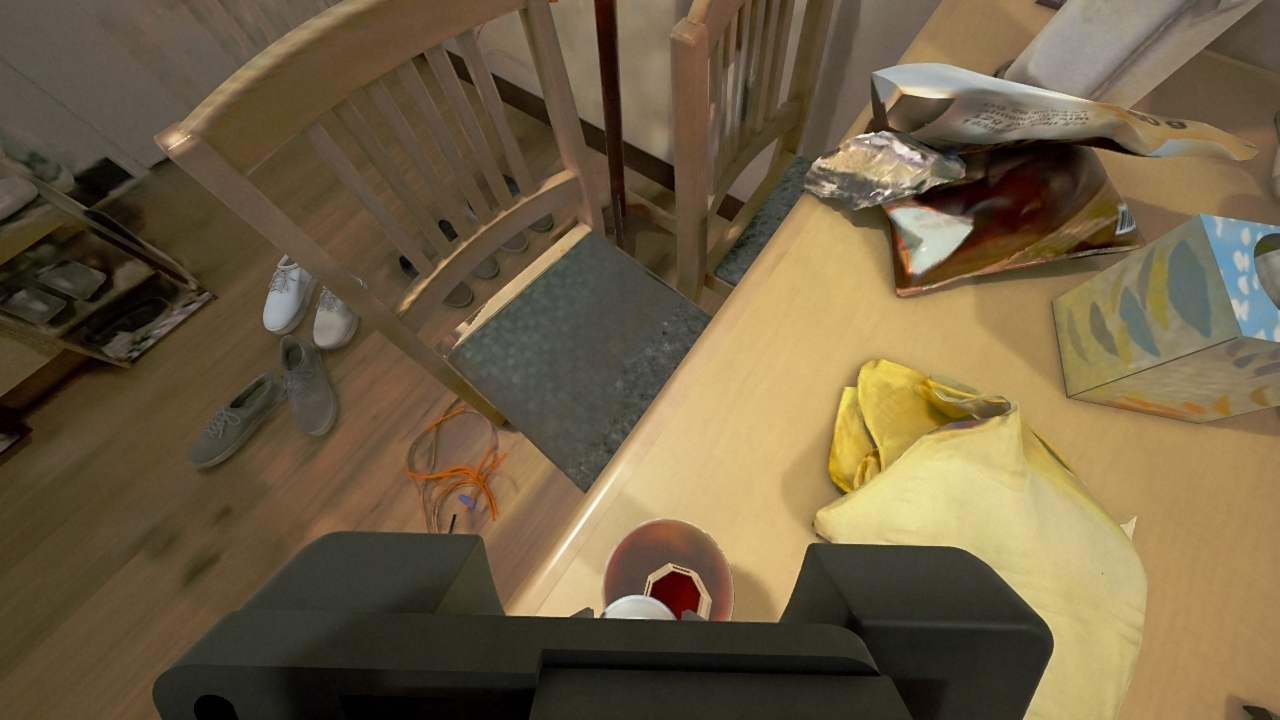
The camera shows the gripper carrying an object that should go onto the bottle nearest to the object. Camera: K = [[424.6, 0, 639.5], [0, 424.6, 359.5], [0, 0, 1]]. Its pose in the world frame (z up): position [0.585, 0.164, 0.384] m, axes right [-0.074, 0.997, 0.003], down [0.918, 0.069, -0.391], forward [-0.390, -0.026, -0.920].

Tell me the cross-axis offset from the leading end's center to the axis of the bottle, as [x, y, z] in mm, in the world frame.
[-12.7, 13.8, 0.0]
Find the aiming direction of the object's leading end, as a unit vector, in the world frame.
[-0.15, 0.00, -0.99]
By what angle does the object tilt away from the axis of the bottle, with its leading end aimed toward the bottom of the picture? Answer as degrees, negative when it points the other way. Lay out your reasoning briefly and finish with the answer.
Leading end at (637, 645)
10 mm back along its center line: (636, 657)
If it were straight, that would be at (637, 652)
The difference has a component of 5.3 px toward the bottom of the picture
At about 3.67 px/mm, that's 5.3 / 3.67 = 1.4 mm
Its tail end leans asin(1.4 / 10) = 8° that way, so its leading end points toward the top of the picture
Final answer: -8
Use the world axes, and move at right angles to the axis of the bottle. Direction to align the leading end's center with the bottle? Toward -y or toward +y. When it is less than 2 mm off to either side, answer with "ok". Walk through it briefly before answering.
Move to the right ≈ 14.7 mm, along [-0.07, 1.00, 0.00]
Move toward the bottom of the picture ≈ -11.6 mm, along [1.00, 0.07, 0.00]
y: 14.7 × 1.0 + -11.6 × 0.07 = 13.9 mm
Final answer: +y
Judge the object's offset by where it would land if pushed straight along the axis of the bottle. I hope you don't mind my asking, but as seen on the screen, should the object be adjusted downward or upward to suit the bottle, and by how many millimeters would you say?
Upward, 11.6 mm
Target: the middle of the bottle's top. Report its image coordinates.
(677, 604)
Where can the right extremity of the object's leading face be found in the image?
(683, 645)
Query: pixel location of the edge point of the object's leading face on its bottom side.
(637, 699)
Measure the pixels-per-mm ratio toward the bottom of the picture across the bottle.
3.1
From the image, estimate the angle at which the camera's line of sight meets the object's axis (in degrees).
19°
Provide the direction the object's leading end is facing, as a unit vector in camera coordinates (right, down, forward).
[0.00, 0.25, 0.97]
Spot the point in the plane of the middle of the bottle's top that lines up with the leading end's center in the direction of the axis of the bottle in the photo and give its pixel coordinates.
(637, 641)
